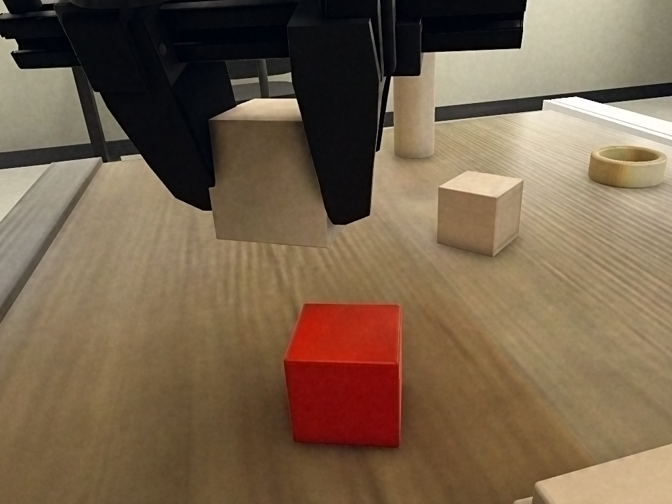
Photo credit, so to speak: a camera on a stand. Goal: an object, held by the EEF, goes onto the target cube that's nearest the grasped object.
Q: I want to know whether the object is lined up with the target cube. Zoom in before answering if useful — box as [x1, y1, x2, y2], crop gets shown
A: [130, 80, 480, 430]
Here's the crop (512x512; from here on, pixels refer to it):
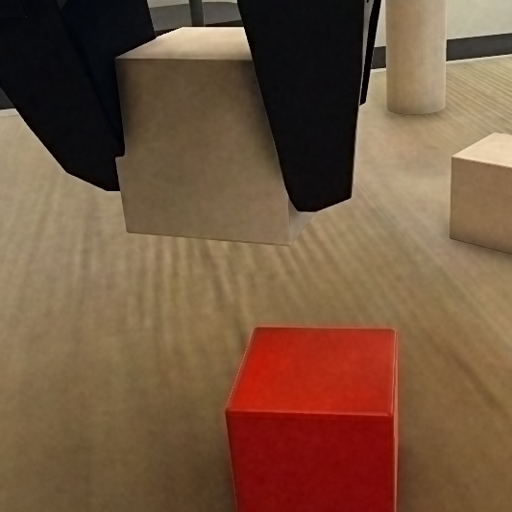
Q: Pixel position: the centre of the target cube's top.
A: (316, 365)
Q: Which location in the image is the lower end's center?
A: (238, 208)
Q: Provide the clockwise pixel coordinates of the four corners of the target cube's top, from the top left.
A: (252, 324), (397, 326), (394, 416), (222, 410)
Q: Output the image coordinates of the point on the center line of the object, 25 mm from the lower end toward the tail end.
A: (225, 63)
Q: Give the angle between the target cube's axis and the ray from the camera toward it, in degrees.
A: 56.3 degrees
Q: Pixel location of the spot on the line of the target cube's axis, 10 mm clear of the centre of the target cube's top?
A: (313, 318)
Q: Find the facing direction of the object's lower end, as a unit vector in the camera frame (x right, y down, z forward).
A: [0.05, 0.91, 0.41]
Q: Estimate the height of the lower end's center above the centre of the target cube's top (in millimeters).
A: 30.0 mm
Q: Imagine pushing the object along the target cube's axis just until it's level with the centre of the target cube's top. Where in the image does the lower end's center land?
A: (253, 353)
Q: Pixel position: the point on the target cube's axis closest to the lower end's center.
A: (307, 215)
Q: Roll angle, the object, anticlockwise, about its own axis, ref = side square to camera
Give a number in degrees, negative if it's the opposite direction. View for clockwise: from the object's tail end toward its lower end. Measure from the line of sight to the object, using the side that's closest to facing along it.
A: -23.3
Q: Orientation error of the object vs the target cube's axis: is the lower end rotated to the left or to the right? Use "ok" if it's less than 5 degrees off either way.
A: ok
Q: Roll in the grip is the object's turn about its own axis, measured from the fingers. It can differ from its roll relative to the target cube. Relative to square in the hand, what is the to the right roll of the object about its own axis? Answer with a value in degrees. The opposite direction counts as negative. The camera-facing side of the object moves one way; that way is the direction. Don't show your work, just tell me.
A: -5.6
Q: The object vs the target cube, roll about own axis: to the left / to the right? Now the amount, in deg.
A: left, 9.9 degrees
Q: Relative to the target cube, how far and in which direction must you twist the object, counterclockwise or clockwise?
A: Twist it 9.9° counterclockwise.
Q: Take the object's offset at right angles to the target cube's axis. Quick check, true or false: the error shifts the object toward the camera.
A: False
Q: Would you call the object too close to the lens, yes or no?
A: No
